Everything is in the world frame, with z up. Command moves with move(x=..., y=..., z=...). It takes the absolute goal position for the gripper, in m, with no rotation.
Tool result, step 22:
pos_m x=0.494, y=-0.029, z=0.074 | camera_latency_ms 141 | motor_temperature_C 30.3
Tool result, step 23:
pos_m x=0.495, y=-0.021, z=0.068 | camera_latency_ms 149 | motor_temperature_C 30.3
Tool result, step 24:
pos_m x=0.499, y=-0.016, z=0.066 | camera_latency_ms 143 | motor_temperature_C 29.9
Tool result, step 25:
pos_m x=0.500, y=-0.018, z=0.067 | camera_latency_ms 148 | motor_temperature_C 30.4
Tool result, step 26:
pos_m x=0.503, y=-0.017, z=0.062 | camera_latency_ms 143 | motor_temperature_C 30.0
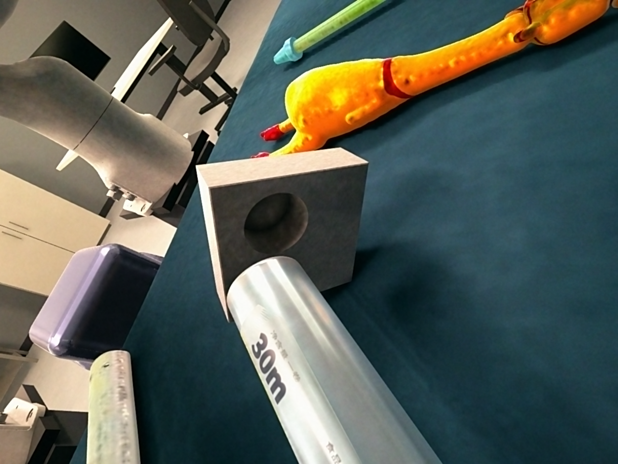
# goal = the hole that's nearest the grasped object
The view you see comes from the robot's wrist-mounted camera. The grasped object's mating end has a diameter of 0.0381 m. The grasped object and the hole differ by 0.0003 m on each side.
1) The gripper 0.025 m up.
move(x=0.503, y=-0.017, z=0.087)

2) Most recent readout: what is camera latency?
143 ms
